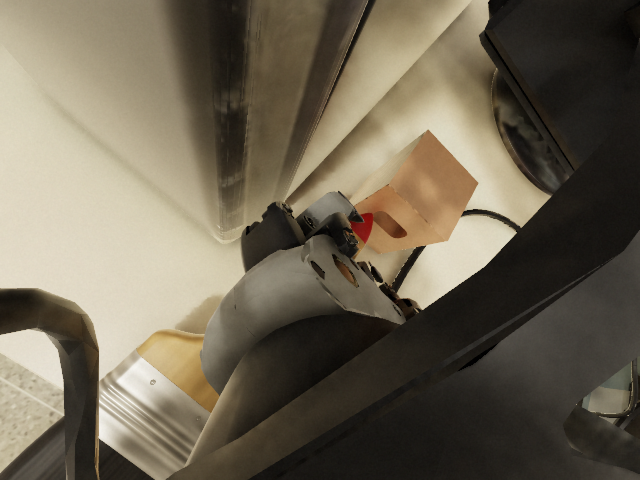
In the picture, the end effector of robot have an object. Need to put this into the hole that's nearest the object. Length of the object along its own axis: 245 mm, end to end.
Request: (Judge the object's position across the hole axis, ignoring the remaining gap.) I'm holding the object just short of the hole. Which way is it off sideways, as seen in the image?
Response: Left.
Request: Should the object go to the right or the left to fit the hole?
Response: It should go to the right.
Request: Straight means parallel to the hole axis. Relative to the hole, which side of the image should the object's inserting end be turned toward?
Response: Left
